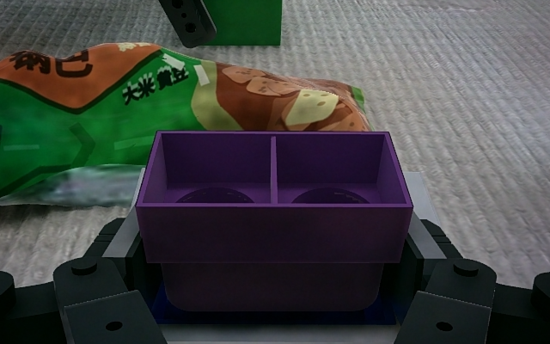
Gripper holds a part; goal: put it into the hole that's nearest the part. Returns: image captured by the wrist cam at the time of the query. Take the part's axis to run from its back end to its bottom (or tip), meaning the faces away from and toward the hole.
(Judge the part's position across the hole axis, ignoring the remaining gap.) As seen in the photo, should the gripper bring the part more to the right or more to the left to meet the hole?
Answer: It should bring it more to the left.
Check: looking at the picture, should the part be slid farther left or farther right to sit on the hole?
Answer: Farther left
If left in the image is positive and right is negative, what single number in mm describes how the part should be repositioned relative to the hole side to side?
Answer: +1.6 mm
